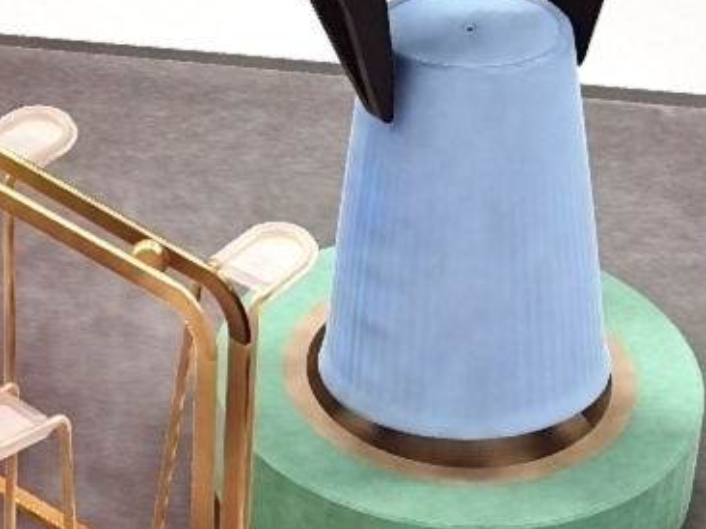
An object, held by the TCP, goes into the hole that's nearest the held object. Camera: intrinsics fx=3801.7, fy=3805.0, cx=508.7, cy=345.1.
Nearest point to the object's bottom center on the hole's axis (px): (461, 356)
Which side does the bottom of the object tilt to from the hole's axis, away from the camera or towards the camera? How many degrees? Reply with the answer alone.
Towards, 6°
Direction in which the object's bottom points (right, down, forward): [-0.02, 0.87, 0.50]
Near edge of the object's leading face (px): (455, 440)
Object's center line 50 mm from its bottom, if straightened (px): (479, 221)
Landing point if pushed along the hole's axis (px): (463, 381)
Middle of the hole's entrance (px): (459, 372)
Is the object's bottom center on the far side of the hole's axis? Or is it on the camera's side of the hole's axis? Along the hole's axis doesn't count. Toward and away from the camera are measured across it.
Camera's side
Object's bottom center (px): (464, 364)
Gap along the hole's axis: 5.9 mm
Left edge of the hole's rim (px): (306, 356)
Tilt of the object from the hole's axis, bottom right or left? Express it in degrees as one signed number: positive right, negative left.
4
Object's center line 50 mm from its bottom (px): (467, 210)
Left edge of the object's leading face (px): (318, 359)
